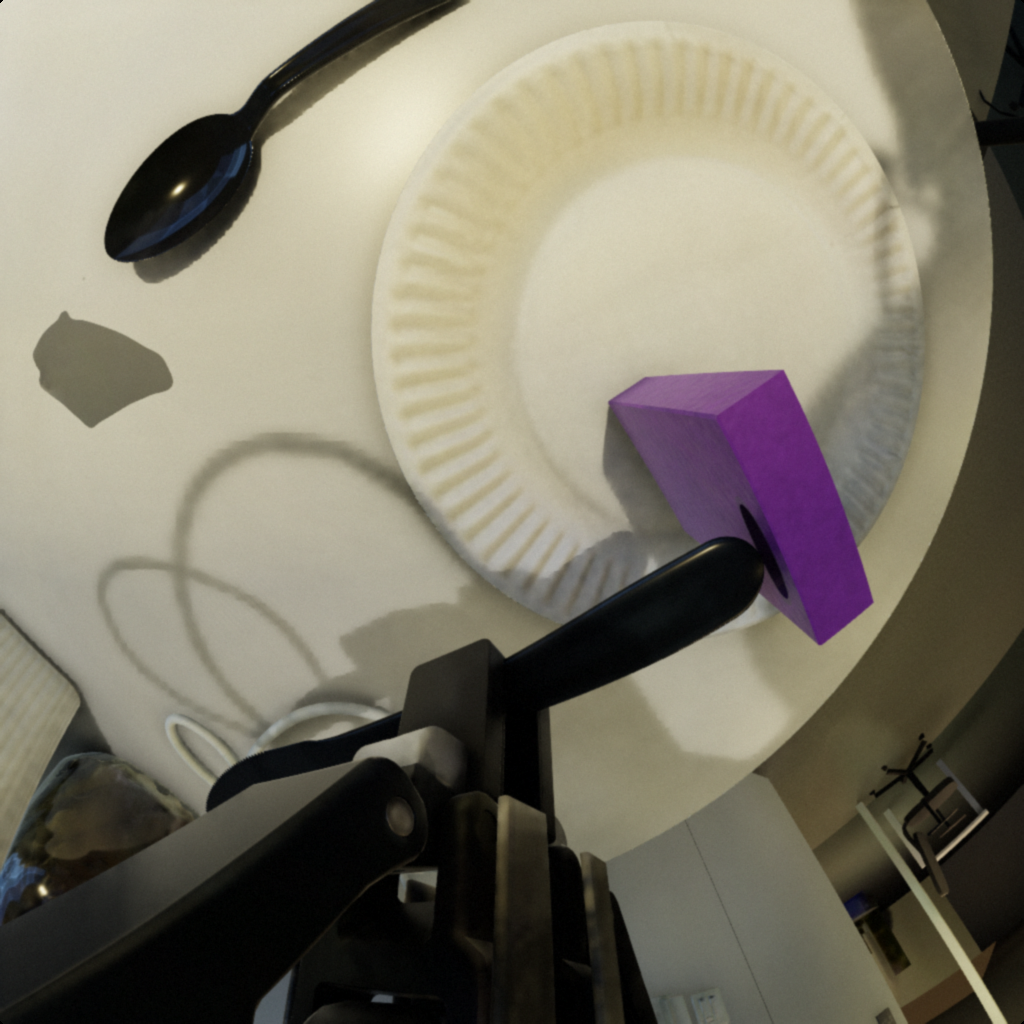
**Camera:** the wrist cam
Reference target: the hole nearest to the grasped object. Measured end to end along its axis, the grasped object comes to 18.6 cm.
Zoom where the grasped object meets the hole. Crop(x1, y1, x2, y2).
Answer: crop(440, 380, 860, 800)
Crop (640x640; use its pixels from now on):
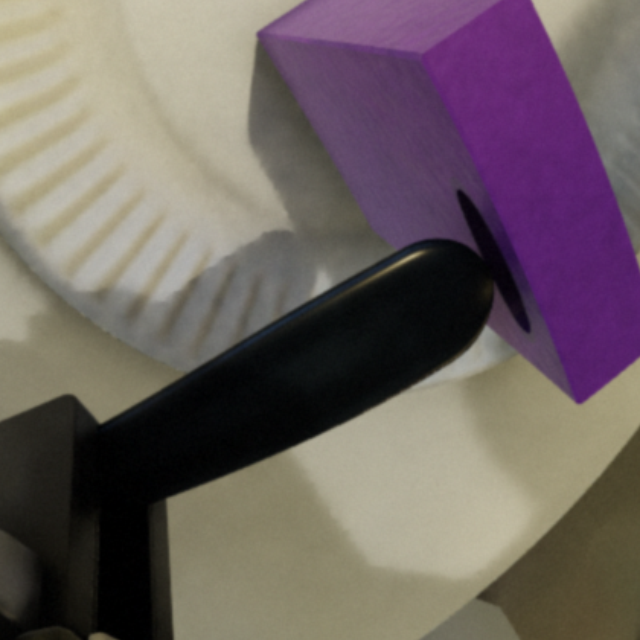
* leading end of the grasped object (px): (488, 270)
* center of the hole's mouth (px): (496, 264)
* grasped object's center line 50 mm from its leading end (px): (175, 445)
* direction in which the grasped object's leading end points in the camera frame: [0.85, -0.50, -0.16]
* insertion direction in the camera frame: [0.83, -0.55, -0.12]
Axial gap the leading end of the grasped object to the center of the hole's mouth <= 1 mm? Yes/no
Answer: yes
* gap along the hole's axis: 0.9 mm
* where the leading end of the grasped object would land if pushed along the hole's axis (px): (493, 266)
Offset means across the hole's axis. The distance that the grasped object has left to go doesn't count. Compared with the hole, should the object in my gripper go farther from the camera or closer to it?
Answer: It should go closer to the camera.
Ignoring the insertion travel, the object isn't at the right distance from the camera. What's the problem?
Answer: It's too far from the camera.
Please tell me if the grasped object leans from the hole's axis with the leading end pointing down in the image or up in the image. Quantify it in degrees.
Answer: down, 4 deg
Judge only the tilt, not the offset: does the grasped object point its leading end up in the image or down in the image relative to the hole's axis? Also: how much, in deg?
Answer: down, 4 deg
